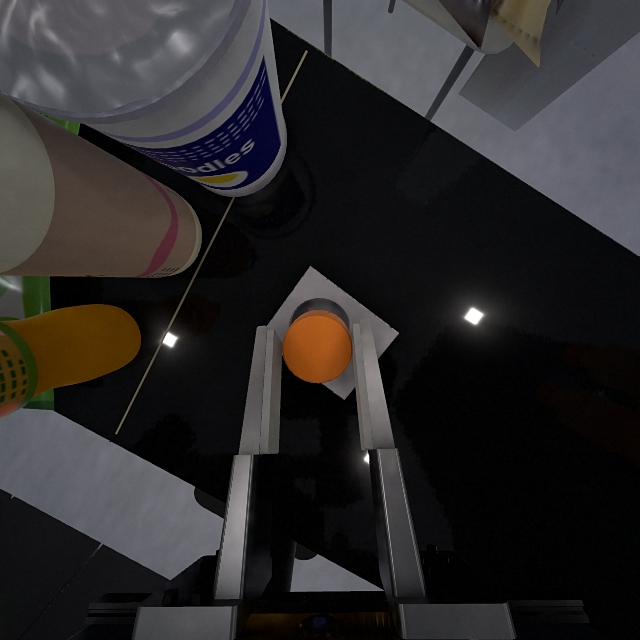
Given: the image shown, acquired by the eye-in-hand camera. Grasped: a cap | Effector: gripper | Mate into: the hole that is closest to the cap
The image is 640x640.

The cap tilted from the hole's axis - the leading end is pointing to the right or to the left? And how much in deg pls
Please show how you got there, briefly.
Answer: Leading end at (318, 341)
10 mm back along its center line: (317, 345)
If it were straight, that would be at (317, 346)
The difference has a component of 0.1 px to the right
At about 2.09 px/mm, that's 0.1 / 2.09 = 0.0 mm
Its back end leans asin(0.0 / 10) = 0° that way
So: 0°

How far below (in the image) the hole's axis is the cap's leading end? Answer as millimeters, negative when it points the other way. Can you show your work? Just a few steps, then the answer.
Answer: Leading end at (318, 341), hole at (319, 328)
Gap along the axis ≈ 18.7 mm
Pushed straight in, it lands at (320, 333)
Its miss has a component of 4.9 px toward the bottom of the picture
Scale that way ≈ 1.68 px/mm
Offset = 4.9 / 1.68 = 2.9 mm
So: +2.9

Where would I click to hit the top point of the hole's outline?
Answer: (319, 297)

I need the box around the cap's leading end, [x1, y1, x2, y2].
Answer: [287, 309, 350, 371]

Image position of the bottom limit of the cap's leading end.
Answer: (318, 371)

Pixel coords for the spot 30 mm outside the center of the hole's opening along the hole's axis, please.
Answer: (316, 340)

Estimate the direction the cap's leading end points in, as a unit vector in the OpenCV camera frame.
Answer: [0.04, -0.15, 0.99]

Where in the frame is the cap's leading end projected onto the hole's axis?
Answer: (317, 335)
